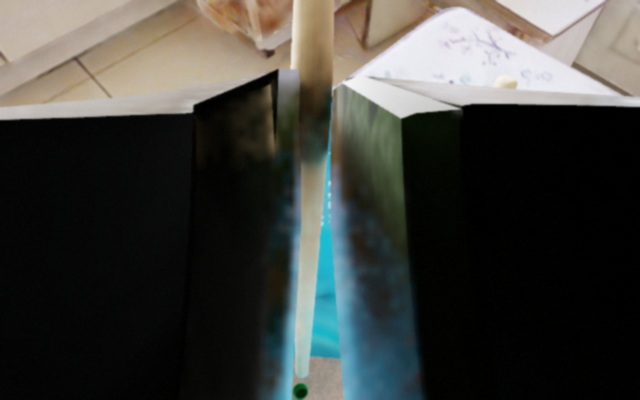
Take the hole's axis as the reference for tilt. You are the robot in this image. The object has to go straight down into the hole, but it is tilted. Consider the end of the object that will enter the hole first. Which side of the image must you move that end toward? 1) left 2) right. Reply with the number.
2

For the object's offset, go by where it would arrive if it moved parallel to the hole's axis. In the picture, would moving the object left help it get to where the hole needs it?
Yes

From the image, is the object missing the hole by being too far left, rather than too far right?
No

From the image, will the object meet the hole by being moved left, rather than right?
Yes

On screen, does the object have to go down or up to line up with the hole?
Down

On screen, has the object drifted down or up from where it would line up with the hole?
Up

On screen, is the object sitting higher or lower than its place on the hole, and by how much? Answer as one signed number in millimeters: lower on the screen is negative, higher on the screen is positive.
+3.7 mm
